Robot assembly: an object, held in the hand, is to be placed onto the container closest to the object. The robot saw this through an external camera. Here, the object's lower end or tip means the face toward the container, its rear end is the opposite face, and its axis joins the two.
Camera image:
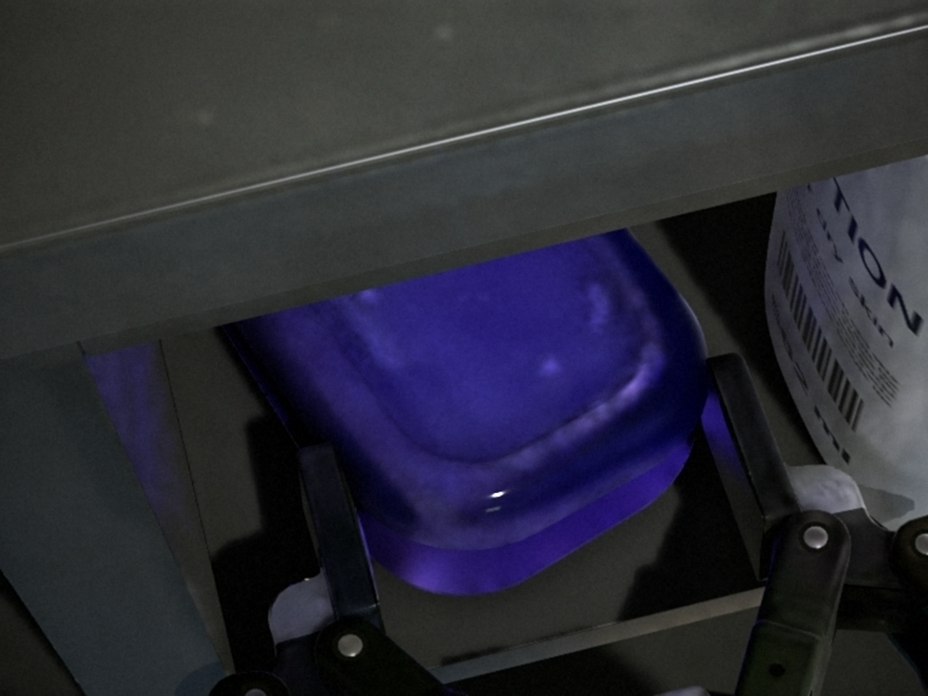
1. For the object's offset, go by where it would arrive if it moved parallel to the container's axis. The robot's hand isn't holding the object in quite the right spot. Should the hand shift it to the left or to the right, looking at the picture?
It should shift it to the left.
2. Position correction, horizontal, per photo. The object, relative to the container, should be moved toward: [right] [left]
Left
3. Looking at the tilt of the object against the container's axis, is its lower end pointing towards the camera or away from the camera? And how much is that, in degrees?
13.8° towards
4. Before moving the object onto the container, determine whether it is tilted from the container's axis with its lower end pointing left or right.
left
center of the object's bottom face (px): (434, 282)
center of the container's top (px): (432, 305)
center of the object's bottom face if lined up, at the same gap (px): (430, 281)
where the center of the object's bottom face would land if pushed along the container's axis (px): (437, 307)
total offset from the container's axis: 0.1 cm
